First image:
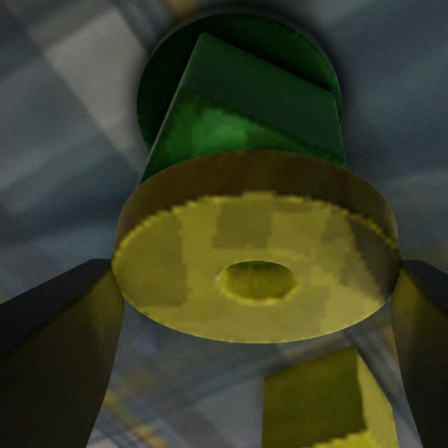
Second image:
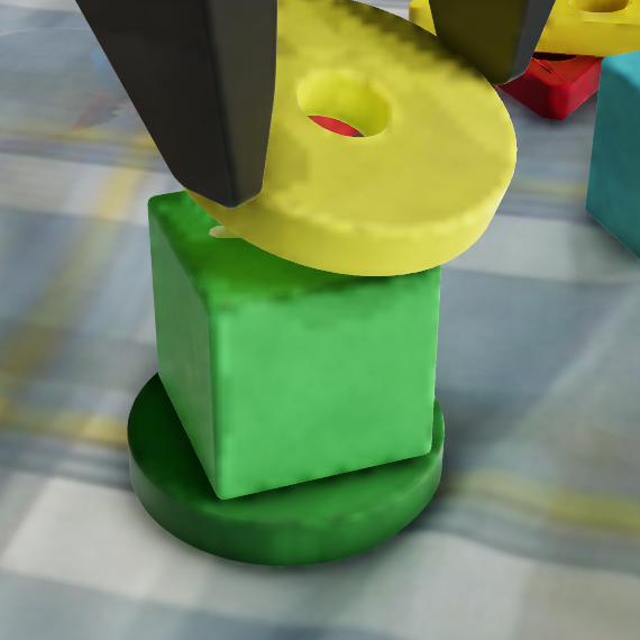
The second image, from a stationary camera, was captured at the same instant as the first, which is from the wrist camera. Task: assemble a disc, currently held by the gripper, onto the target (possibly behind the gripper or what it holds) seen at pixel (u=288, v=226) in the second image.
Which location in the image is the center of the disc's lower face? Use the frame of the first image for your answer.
[257, 240]
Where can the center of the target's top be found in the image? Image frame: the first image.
[230, 197]
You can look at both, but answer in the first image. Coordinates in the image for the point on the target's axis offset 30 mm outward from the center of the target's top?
[213, 316]
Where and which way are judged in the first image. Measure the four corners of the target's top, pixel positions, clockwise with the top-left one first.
[179, 85], [350, 161], [271, 287], [118, 229]
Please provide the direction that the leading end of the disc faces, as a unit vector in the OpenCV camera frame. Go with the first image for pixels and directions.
[-0.01, -0.81, 0.59]
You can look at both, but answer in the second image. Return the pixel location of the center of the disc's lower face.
[328, 149]
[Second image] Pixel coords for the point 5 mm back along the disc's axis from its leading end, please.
[339, 119]
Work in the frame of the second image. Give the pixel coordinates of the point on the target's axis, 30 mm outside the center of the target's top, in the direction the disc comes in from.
[286, 4]
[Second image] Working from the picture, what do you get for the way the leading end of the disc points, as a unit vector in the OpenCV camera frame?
[-0.22, 0.66, 0.72]
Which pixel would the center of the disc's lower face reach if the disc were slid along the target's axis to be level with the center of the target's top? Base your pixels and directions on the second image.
[327, 218]
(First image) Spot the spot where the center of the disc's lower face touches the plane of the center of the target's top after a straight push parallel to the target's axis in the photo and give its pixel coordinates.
[259, 207]
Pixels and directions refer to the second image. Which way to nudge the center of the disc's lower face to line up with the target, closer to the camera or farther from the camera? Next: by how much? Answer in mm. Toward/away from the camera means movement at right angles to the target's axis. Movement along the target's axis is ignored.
2.2 mm closer
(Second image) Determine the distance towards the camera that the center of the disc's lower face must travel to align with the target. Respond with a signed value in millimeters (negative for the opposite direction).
2.2
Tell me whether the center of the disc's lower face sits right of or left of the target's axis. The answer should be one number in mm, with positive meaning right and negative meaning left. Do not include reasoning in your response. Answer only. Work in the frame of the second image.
5.0
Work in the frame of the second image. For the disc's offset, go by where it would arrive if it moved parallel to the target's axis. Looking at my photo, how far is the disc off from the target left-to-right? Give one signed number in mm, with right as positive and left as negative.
+5.0 mm
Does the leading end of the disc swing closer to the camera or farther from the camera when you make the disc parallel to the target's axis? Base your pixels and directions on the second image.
closer
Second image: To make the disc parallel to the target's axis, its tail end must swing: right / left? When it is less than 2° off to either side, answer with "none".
left
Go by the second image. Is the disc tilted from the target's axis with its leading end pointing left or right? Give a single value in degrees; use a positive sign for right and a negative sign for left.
-15
